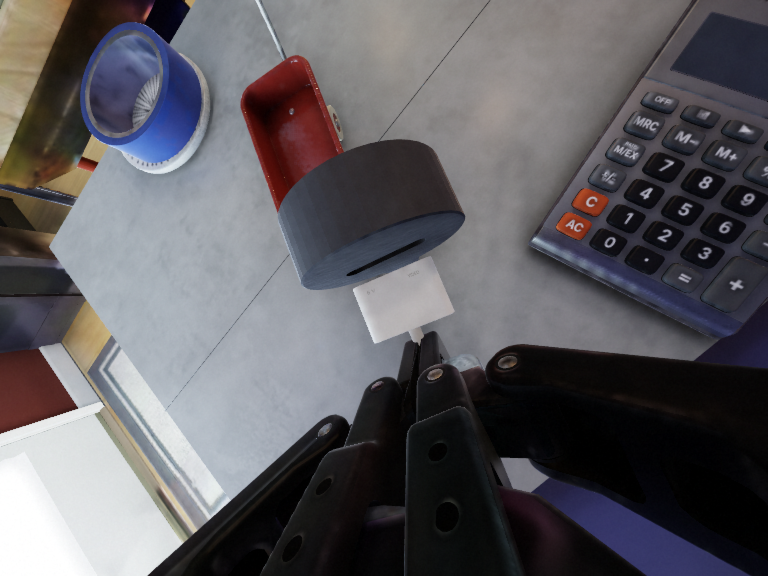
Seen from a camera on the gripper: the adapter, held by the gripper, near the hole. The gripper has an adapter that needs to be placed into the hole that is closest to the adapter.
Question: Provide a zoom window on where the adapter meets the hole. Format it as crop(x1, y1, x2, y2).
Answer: crop(310, 200, 490, 380)
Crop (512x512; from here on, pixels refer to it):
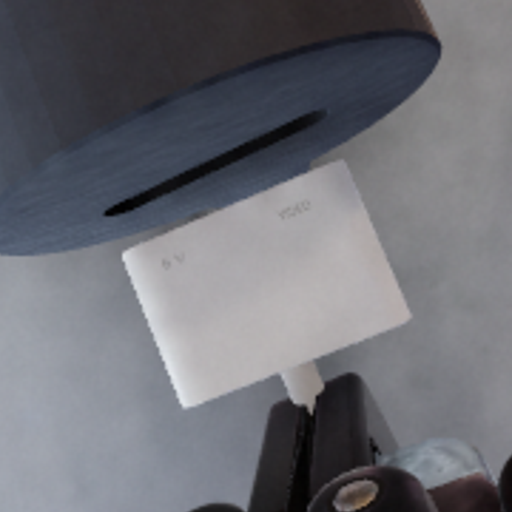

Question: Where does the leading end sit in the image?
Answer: [230, 208]

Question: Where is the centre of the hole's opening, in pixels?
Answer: [212, 165]

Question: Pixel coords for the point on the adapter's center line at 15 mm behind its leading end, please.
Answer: [267, 297]

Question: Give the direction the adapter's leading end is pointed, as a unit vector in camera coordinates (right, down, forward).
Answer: [-0.38, -0.92, 0.08]

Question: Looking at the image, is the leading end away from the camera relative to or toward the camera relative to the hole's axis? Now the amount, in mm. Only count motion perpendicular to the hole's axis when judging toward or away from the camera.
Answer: 2.4 mm away

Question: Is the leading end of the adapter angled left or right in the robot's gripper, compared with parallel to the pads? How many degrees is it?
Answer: 3° right

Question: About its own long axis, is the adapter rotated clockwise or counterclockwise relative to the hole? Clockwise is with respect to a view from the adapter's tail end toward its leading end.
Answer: Clockwise

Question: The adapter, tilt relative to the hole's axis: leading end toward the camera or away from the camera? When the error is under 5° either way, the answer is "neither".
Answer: neither

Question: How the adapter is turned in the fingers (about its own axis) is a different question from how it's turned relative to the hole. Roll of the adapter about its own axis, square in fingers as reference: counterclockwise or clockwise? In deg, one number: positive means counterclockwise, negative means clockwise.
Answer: -8
